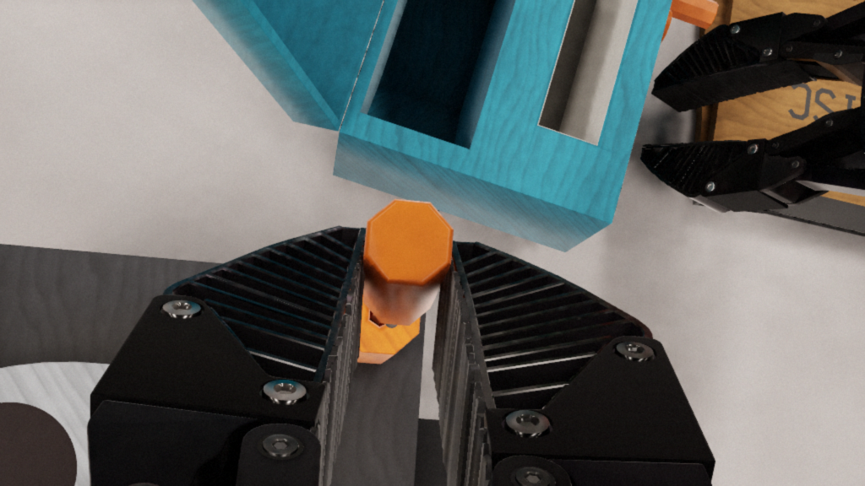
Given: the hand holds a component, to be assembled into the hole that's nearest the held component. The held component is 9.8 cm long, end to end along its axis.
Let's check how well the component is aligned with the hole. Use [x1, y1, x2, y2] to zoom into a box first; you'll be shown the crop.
[330, 270, 440, 380]
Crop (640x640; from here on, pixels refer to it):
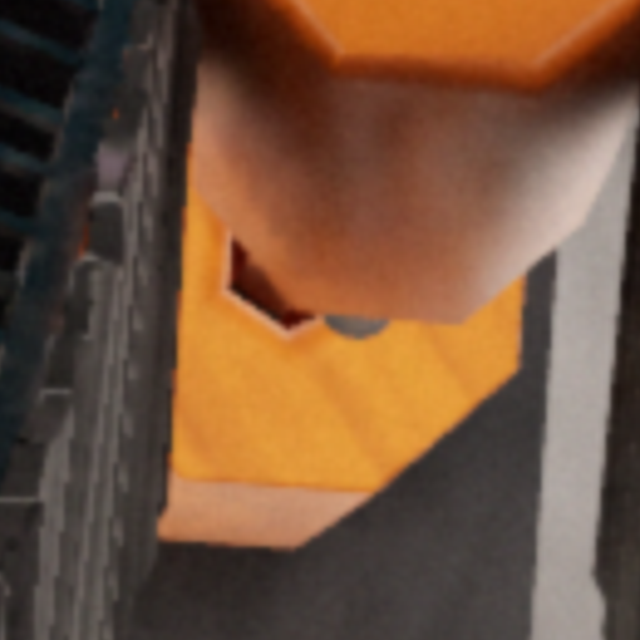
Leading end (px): [356, 304]
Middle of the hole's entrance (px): [296, 254]
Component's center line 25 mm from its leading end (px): [374, 222]
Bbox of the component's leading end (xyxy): [317, 264, 396, 343]
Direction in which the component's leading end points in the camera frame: [-0.07, 0.21, 0.97]
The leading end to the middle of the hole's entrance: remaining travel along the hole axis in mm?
Can't tell exactly from nearly end-on: about 0 to 25 mm. A side view would settle it.
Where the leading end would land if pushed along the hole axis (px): [320, 341]
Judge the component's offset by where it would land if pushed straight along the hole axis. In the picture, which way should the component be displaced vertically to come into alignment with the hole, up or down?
Up
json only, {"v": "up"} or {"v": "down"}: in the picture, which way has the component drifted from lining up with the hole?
{"v": "down"}
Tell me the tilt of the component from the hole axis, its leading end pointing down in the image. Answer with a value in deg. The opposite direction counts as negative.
2
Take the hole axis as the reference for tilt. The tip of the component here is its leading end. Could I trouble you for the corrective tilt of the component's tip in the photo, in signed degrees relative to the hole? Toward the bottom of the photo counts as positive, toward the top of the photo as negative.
-2°
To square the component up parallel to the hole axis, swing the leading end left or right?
Left
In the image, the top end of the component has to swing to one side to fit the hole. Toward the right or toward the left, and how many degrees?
Toward the right, 4°
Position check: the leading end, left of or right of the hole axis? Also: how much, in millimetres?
Right, 1 mm
